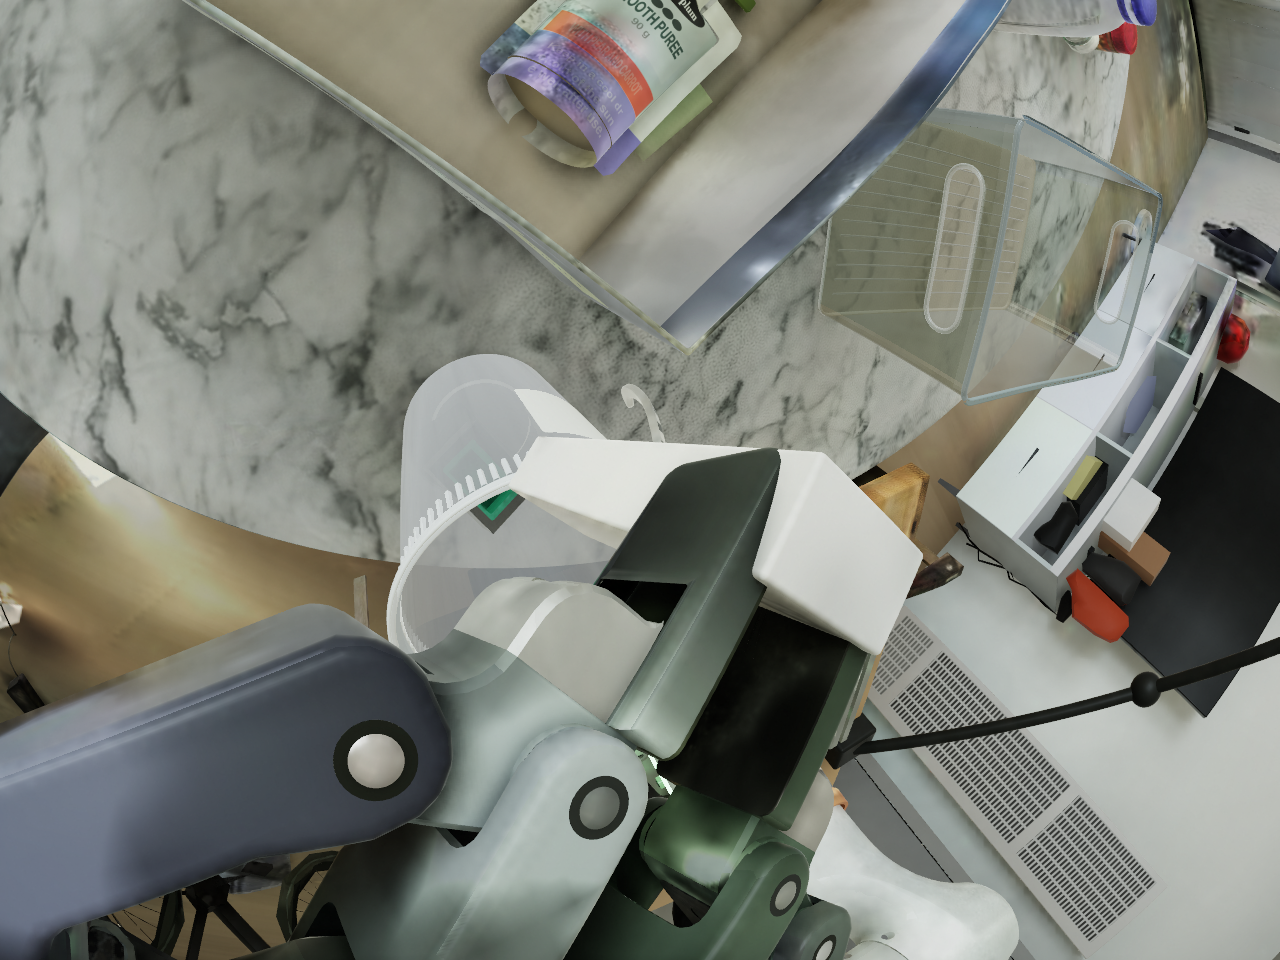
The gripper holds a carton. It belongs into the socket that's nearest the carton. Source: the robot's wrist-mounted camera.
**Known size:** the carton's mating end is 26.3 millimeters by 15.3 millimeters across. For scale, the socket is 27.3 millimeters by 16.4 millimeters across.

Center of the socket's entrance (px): [482, 480]
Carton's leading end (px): [562, 487]
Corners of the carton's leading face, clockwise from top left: [537, 435], [615, 487], [587, 536], [506, 487]
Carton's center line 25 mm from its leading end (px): [602, 498]
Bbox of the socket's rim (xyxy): [448, 445, 515, 514]
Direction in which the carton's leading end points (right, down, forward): [-0.47, -0.08, 0.88]
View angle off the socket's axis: 14.2 deg
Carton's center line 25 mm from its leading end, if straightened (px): [604, 495]
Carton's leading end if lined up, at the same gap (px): [581, 505]
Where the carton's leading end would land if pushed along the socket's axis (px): [470, 469]
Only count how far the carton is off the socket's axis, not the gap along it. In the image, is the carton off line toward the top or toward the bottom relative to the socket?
Toward the top
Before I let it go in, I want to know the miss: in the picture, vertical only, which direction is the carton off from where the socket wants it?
Up
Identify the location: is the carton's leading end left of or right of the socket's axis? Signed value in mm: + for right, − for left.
-5.3
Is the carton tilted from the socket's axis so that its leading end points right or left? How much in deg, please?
1.2 deg right
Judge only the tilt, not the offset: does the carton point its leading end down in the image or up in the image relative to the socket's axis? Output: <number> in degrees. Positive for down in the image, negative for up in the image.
-1.2
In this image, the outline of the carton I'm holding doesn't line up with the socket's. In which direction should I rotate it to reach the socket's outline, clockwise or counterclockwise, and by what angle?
Clockwise, 13.6°.
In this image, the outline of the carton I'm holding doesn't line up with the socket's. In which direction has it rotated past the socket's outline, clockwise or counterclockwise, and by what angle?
Counterclockwise, 13.6°.
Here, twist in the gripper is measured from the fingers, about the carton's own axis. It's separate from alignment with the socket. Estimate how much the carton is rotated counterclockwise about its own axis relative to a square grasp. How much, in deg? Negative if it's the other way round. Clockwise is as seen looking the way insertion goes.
12.6
